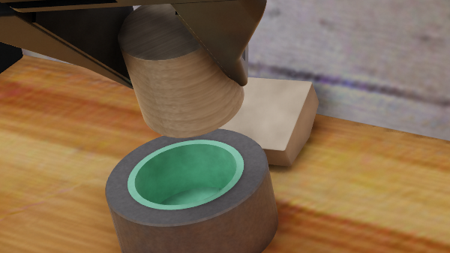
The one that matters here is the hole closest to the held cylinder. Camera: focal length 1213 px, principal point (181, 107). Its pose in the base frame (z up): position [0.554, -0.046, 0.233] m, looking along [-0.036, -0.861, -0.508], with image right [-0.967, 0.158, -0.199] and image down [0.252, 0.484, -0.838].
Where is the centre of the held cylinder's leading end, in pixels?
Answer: (193, 102)
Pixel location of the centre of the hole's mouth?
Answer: (185, 173)
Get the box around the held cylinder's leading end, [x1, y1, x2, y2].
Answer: [143, 69, 244, 138]
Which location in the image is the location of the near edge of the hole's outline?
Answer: (191, 202)
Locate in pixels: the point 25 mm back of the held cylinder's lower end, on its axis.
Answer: (173, 36)
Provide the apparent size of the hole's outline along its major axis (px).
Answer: 104 px
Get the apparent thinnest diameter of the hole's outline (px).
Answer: 57 px
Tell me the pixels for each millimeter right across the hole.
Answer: 3.2
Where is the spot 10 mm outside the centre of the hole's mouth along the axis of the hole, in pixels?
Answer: (179, 147)
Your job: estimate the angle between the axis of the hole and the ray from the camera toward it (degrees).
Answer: 56 degrees
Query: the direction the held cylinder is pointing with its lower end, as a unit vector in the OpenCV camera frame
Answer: [0.23, 0.74, 0.63]
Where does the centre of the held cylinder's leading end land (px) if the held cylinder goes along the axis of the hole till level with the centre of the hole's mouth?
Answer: (212, 187)
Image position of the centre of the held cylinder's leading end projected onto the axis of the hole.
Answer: (165, 90)
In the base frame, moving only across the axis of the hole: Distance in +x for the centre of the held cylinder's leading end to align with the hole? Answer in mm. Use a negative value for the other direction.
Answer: 6.8
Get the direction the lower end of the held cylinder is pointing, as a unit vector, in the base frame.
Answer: [-0.05, -0.15, -0.99]
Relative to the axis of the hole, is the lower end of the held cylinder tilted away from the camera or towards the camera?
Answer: away
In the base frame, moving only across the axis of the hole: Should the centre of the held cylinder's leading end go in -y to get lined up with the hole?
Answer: yes
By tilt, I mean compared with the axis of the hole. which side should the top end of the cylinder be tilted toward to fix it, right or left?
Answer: right
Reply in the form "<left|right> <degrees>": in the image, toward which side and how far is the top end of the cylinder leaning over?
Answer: left 3
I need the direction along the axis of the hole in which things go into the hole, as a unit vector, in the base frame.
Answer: [0.00, 0.00, -1.00]
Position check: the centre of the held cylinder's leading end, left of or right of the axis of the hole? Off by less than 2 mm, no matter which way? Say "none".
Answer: right
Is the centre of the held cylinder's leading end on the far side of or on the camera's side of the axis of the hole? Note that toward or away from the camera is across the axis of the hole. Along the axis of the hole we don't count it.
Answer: camera's side
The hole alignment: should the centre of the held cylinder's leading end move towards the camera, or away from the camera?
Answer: away
